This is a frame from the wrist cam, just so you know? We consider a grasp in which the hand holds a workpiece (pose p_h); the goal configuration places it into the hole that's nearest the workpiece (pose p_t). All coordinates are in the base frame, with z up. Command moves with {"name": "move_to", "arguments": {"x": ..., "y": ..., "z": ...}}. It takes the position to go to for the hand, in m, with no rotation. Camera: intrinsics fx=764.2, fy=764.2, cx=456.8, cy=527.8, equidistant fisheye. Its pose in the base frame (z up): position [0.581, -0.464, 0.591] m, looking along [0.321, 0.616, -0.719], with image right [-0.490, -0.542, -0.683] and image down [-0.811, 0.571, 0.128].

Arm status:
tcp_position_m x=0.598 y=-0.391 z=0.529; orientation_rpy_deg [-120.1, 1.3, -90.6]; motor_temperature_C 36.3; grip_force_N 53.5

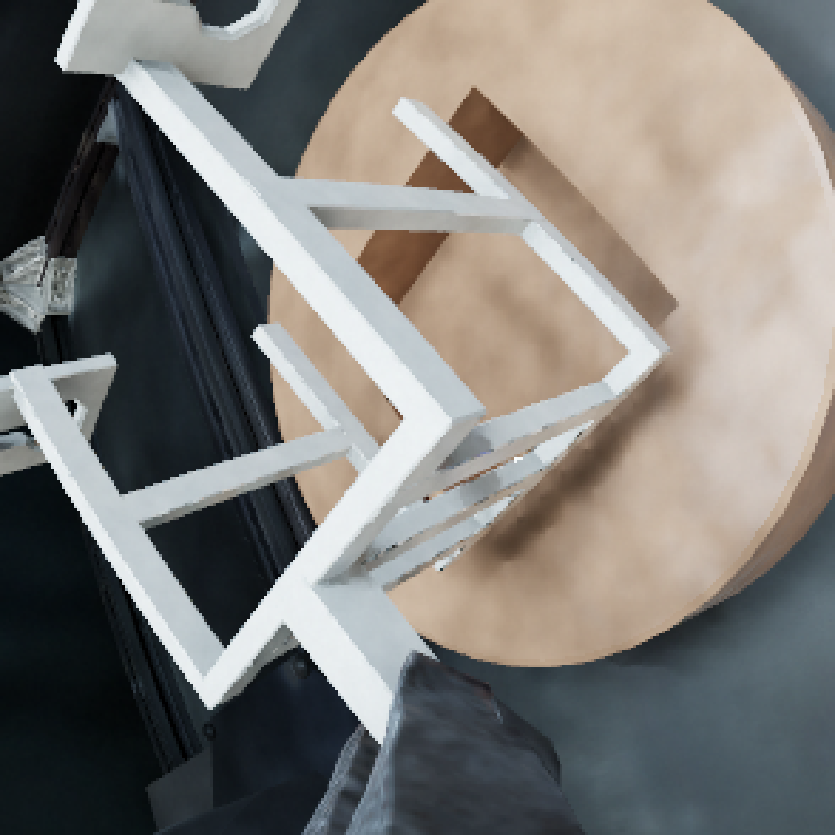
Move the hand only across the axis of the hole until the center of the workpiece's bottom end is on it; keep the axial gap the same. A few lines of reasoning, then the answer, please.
Now at x=0.598 y=-0.391 z=0.529
Move by x=0.012 y=-0.001 z=0.000
x: 0.598 + 0.012 = 0.610
y: -0.391 - 0.001 = -0.392
z: 0.529 + 0.000 = 0.529
=> {"name": "move_to", "arguments": {"x": 0.610, "y": -0.392, "z": 0.529}}
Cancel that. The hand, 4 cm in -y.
{"name": "move_to", "arguments": {"x": 0.598, "y": -0.431, "z": 0.529}}
